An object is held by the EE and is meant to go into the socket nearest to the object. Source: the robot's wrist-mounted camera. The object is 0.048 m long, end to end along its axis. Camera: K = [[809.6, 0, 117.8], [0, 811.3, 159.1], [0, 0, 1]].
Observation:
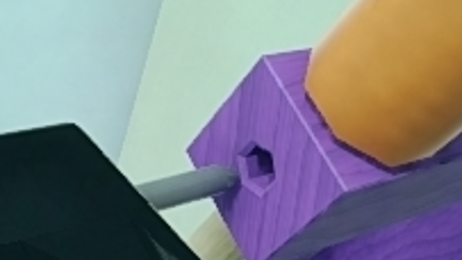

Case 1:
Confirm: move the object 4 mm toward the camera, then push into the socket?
Yes. It's already straight, so go ahead.
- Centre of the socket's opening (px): (256, 168)
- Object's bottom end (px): (234, 175)

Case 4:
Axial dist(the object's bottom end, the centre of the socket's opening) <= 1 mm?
Yes
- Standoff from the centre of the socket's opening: 0 mm
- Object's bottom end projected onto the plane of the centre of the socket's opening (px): (236, 174)
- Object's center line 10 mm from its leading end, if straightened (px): (180, 188)
